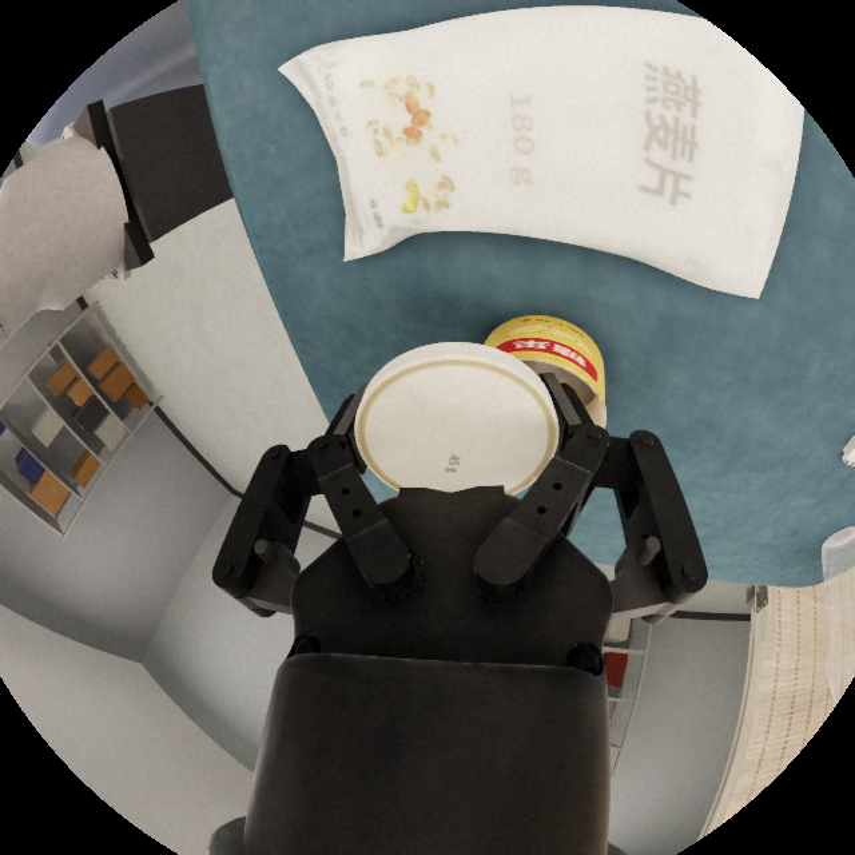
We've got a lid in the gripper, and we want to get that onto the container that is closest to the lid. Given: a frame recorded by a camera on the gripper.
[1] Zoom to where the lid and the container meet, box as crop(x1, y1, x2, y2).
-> crop(270, 150, 670, 550)
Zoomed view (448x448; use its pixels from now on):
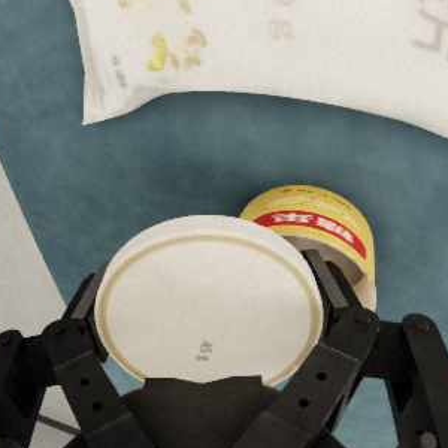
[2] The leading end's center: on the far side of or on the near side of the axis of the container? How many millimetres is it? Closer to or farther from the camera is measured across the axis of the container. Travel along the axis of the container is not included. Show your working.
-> Leading end at (208,314), container at (293,299)
Gap along the axis ≈ 34.5 mm
Pushed straight on, it lands at (233,249)
Its miss has a component of 31.7 px to the near side
Scale that way ≈ 1.7 px/mm
Offset = 31.7 / 1.7 = 18.6 mm
So: Near side, 18.6 mm
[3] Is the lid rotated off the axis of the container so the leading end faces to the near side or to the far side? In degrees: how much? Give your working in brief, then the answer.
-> If it were straight, the lid would be seen about 53° from end-on
It's seen about 42° from end-on
Its back end leans 53 - 42 = 11° to the near side, so its leading end points to the far side
So: Far side, 11°
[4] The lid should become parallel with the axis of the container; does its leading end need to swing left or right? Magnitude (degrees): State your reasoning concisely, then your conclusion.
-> Leading end at (208,314)
10 mm back along its center line: (208,334)
If it were straight, that would be at (199,336)
The difference has a component of 7.5 px right
At about 3.06 px/mm, that's 7.5 / 3.06 = 2.5 mm
Its back end leans asin(2.5 / 10) = 14° that way, so its leading end points left
So: Right, 14°
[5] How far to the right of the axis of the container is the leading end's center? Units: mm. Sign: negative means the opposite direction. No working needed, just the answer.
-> -29.8
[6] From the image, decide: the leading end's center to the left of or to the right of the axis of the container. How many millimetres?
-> Left, 29.8 mm
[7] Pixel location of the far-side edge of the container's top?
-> (275,345)
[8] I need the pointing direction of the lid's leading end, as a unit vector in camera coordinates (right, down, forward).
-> [0.09, -0.66, 0.75]
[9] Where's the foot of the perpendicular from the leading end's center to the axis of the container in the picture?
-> (279,366)
